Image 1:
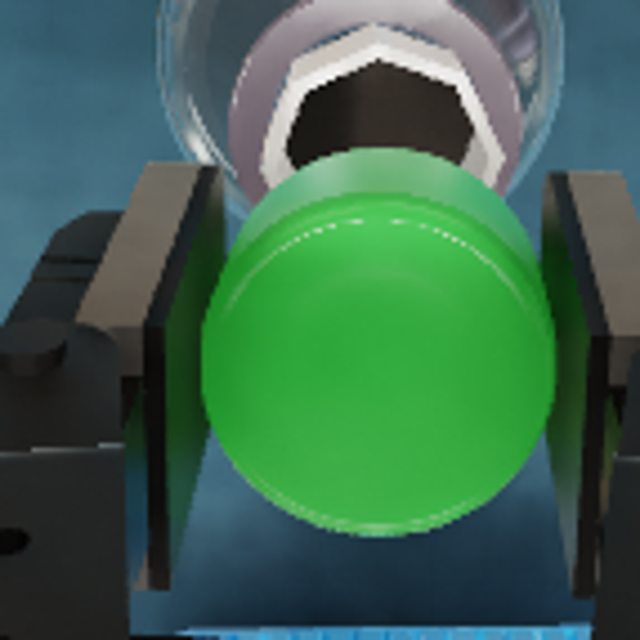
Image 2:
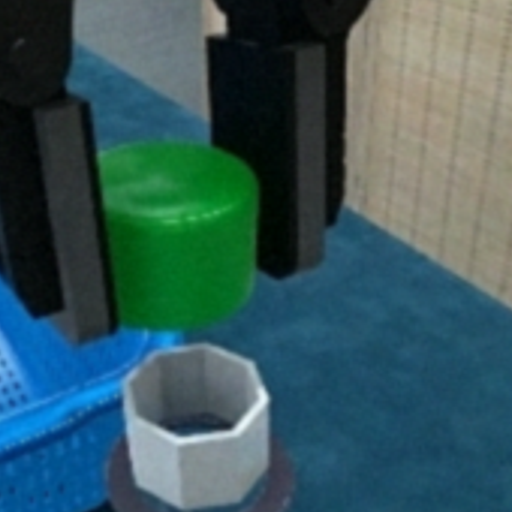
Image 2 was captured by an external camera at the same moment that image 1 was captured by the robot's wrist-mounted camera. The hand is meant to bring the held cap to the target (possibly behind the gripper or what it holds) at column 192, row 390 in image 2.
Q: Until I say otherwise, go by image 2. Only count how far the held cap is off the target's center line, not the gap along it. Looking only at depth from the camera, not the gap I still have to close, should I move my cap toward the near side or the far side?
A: Toward the near side.
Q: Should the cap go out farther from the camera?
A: No
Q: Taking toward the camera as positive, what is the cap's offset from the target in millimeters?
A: -9.1 mm
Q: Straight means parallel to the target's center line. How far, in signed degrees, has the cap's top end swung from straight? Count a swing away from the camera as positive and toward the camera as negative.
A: +2°
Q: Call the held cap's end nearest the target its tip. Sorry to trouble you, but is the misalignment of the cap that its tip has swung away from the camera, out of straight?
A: No
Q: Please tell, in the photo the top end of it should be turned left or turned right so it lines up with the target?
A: left
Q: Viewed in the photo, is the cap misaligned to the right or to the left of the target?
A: Left
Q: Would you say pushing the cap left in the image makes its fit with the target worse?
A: Yes
